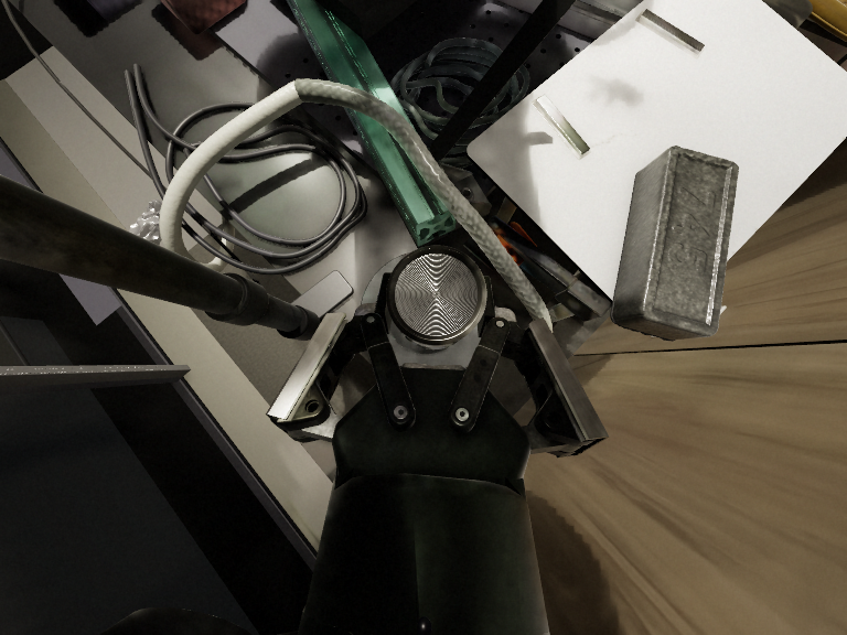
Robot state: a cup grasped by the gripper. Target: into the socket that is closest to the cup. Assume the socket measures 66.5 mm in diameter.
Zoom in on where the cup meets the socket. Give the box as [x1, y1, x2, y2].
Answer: [340, 190, 530, 380]
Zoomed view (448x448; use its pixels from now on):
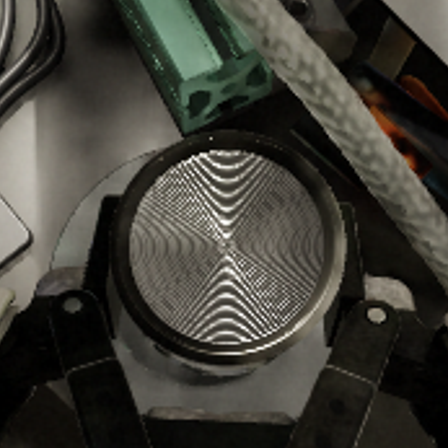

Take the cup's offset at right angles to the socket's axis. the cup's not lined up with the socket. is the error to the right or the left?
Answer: to the right

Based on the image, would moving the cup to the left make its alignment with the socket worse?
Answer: No

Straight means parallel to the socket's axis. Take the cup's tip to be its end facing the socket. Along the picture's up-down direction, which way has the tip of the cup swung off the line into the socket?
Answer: Upward

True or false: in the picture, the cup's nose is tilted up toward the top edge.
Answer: True

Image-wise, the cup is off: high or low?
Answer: High

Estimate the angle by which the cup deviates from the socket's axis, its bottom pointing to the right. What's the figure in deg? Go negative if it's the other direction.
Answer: 0.7

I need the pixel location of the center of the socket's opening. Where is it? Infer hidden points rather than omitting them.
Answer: (201, 289)

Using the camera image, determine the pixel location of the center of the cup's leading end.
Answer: (221, 282)

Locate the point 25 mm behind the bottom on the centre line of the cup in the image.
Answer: (222, 272)

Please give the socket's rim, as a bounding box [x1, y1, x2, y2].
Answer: [106, 198, 296, 385]

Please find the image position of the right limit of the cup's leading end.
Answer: (314, 281)

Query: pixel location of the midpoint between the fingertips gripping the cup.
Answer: (224, 209)

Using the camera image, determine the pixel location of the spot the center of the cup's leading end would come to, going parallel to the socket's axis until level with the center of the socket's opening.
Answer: (220, 284)

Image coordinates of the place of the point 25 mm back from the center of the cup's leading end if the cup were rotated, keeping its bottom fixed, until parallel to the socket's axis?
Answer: (223, 266)
